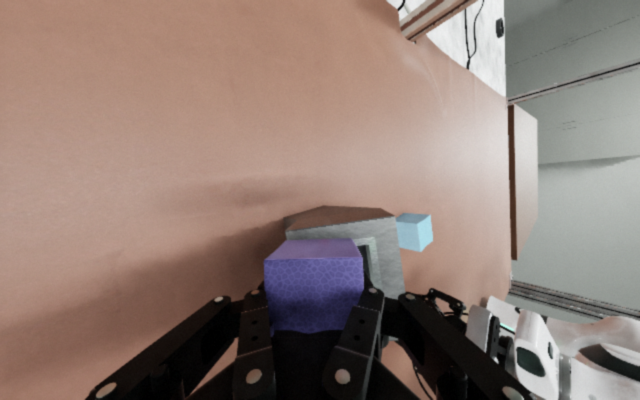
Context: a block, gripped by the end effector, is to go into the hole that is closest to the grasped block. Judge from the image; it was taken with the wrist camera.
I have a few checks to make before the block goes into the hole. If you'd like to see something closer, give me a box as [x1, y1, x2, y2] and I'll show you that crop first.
[200, 210, 390, 400]
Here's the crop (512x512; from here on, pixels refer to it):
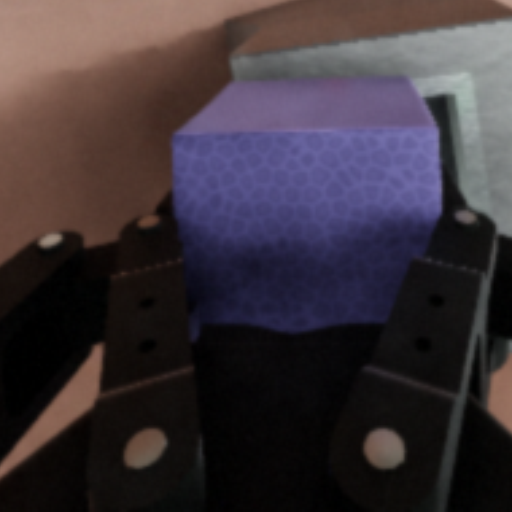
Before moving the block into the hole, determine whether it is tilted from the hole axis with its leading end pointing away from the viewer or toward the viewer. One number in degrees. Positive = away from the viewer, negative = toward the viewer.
5.3
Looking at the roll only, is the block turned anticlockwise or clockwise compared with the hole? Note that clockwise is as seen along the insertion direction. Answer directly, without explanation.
clockwise
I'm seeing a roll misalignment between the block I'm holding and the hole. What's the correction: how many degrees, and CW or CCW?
6.2° CCW
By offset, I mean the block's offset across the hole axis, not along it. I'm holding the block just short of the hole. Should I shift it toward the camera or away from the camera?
I should shift it away from the camera.
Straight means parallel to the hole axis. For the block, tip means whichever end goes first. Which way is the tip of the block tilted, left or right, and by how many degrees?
Left, 2.2 degrees
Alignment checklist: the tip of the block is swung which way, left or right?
left
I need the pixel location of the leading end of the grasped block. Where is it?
[322, 169]
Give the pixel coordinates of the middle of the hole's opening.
[376, 194]
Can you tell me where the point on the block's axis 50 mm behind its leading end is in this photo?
[312, 245]
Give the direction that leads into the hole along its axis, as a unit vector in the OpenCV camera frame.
[0.10, -0.07, 0.99]
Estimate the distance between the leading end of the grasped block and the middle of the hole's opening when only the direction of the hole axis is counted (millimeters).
4.4 mm
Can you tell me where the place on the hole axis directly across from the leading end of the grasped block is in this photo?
[376, 201]
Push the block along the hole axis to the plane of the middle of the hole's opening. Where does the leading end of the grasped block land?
[323, 164]
